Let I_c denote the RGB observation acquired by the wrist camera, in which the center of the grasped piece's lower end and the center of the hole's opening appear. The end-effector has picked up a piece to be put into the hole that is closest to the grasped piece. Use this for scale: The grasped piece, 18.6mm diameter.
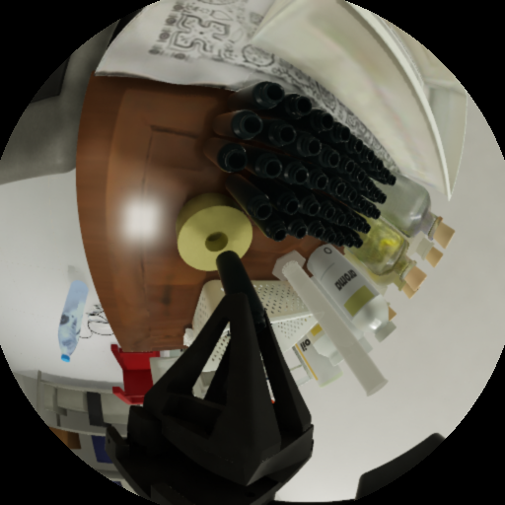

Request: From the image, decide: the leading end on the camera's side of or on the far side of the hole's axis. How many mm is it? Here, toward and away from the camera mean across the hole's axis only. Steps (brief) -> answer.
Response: Leading end at [227, 260], hole at [216, 242]
Gap along the axis ≈ 26.7 mm
Pushed straight in, it lands at [218, 241]
Its miss has a component of 0.1 px towards the camera
Scale that way ≈ 0.9 px/mm
Offset = 0.1 / 0.9 = 0.1 mm
So: Camera's side, 0.1 mm
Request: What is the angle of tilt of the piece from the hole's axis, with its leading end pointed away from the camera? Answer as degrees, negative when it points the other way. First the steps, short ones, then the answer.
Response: If it were straight, the piece would be seen about 44° from end-on
It's seen about 38° from end-on
Its rear end leans 44 - 38 = 6° towards the camera, so its leading end points away from the camera
So: 6
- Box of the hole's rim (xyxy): [204, 231, 228, 251]
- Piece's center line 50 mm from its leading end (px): [247, 309]
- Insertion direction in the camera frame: [-0.38, -0.60, 0.70]
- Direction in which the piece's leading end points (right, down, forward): [-0.33, -0.54, 0.77]
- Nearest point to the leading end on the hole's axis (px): [225, 261]
